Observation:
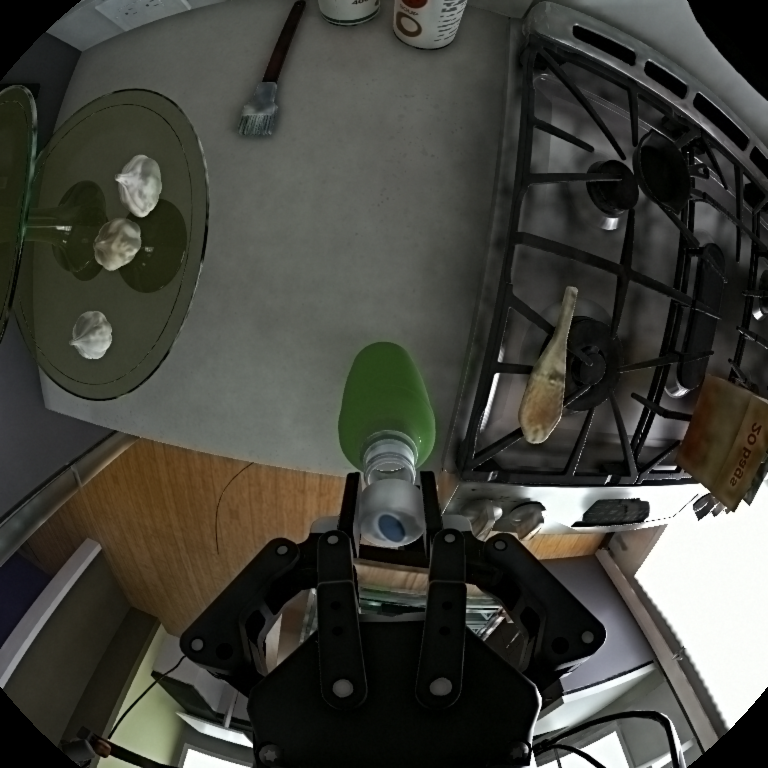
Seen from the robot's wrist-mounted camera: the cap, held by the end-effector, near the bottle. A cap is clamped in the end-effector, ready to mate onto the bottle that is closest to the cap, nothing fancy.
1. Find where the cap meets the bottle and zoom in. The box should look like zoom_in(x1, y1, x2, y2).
zoom_in(340, 430, 450, 540)
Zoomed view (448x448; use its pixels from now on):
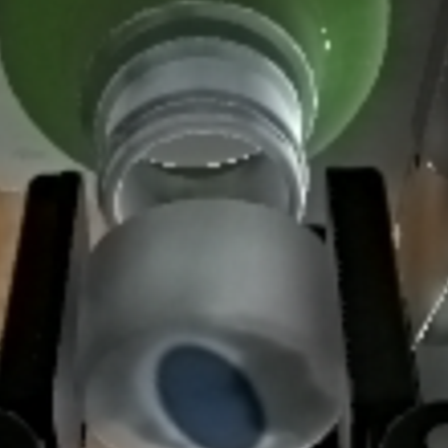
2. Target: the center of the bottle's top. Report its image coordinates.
(203, 206)
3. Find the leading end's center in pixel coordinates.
(209, 290)
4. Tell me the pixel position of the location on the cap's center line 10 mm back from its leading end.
(210, 355)
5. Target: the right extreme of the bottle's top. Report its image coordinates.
(305, 201)
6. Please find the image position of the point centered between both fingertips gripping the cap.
(209, 227)
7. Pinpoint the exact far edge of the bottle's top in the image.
(206, 286)
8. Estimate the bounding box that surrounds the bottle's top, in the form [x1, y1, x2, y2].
[101, 121, 304, 284]
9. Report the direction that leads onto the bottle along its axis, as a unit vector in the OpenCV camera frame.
[-0.01, -0.32, 0.95]
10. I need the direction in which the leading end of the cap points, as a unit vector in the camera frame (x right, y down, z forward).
[0.01, -0.45, 0.89]
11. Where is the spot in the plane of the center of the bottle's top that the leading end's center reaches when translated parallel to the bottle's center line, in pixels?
(205, 202)
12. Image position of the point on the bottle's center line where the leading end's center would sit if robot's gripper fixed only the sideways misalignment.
(207, 295)
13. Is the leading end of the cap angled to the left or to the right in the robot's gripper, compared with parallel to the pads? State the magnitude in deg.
0 degrees
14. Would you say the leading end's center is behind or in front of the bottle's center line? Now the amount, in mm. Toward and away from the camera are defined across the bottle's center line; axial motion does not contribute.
0.7 mm in front
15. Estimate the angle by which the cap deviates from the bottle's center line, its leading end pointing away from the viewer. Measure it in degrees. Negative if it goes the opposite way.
-8
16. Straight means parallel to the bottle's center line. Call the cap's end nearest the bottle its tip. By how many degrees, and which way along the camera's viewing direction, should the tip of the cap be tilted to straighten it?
8° away from the camera
